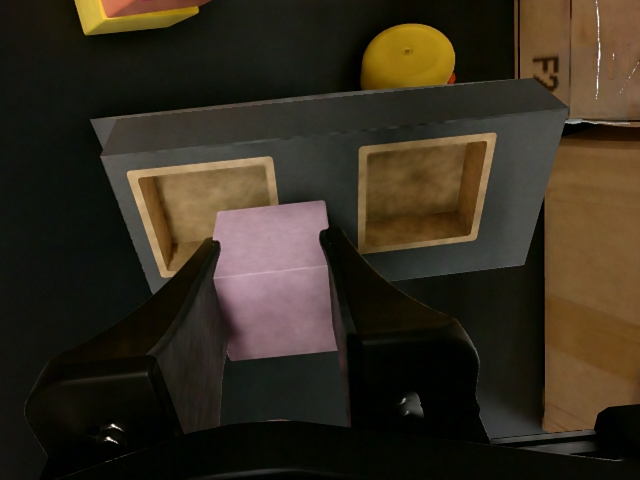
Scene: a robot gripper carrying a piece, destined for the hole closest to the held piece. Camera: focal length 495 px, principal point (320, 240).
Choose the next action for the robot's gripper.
Swing the piece's rear end 3° right, pivoting on its leading end. Shift the piece 21 mm left and 9 mm towards the camera. Then slide it straight in.

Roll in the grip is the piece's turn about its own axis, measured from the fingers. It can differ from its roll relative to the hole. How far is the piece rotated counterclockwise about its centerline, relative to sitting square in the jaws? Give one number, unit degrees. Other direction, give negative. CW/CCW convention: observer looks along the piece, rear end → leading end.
1

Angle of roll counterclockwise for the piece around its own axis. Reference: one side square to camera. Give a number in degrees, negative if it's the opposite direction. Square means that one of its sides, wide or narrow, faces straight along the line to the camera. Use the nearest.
8
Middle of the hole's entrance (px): (212, 221)
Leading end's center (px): (278, 247)
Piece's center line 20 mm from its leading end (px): (277, 287)
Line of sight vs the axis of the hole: 37°
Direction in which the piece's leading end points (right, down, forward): [-0.07, -0.60, 0.80]
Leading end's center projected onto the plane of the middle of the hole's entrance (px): (277, 243)
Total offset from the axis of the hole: 23 mm
